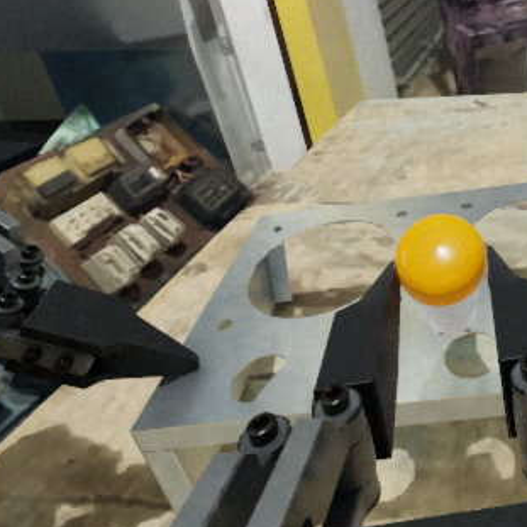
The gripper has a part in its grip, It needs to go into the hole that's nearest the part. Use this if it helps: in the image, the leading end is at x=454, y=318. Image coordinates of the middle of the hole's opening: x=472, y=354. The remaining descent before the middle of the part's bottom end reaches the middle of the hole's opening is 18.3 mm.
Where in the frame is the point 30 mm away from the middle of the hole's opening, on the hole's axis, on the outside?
x=460, y=289

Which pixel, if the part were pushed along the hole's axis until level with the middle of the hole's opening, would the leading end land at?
x=461, y=357

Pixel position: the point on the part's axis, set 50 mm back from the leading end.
x=438, y=247

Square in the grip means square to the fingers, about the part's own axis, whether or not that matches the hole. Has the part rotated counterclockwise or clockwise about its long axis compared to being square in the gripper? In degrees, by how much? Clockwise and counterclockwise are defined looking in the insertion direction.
clockwise, 2 degrees

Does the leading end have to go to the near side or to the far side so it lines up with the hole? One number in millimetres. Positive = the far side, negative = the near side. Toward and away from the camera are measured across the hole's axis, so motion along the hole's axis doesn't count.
0.3

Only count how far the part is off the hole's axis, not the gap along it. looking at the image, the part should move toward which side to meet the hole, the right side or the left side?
the right side

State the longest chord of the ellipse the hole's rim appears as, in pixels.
58 px

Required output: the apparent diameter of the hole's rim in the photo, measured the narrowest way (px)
46 px

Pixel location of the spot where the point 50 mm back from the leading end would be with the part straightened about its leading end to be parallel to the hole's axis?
x=430, y=199

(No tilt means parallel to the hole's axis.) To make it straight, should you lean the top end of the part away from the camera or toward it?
away

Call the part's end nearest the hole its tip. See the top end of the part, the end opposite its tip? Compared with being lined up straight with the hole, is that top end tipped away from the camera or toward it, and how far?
Toward the camera, 24 degrees.
